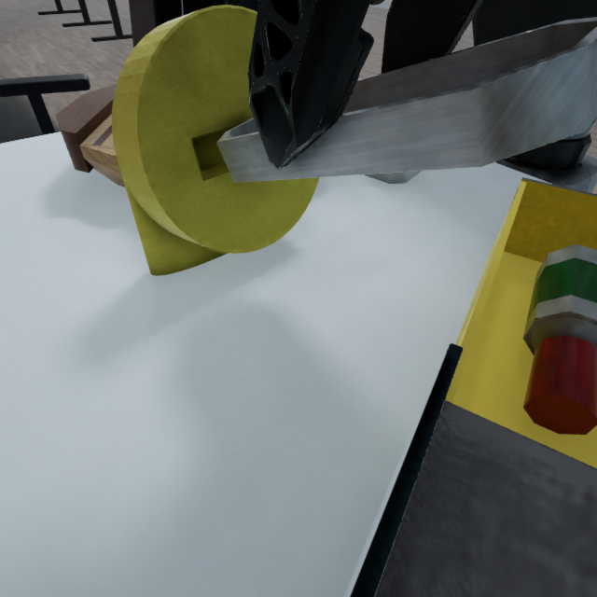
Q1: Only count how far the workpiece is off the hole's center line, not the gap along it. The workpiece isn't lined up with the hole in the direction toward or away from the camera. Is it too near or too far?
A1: Too near
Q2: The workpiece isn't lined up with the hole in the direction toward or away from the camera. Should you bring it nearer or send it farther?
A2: Farther
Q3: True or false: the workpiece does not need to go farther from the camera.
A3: False
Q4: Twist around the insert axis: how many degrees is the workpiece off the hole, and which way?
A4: 8°, counterclockwise
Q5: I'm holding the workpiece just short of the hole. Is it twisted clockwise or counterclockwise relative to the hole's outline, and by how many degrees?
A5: Counterclockwise, 8 degrees.
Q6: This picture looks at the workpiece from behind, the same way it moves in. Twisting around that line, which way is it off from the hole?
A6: Counterclockwise.
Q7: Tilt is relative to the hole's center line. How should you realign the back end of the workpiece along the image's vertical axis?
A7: Tilt it down
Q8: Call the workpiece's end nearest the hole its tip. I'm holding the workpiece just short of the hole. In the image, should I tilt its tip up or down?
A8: Up
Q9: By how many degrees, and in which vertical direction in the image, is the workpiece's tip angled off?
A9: 7° down
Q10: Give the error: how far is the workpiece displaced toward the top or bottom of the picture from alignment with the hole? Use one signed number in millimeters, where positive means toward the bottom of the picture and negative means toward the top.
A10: -1.7 mm
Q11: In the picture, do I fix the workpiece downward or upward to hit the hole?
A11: Fix it downward in the picture.
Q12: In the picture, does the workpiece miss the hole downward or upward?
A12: It misses upward in the picture.
